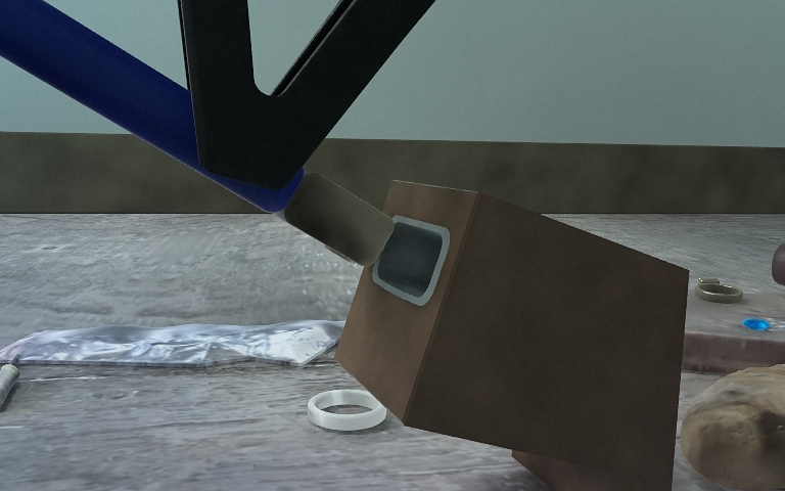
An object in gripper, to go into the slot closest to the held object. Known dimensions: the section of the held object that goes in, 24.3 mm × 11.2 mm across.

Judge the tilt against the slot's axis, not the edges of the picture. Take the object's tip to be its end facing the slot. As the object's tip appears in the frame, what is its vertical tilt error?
Tip tilted down
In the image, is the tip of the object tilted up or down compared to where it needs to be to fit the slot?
down
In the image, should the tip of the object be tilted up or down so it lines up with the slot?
up
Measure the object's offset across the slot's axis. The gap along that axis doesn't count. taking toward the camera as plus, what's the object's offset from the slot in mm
-8.5 mm
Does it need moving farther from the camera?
No.
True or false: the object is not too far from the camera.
False
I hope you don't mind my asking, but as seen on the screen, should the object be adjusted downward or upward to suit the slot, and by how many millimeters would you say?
Downward, 0.6 mm
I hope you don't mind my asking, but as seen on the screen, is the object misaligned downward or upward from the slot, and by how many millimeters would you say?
Upward, 0.6 mm
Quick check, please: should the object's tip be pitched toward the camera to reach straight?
No
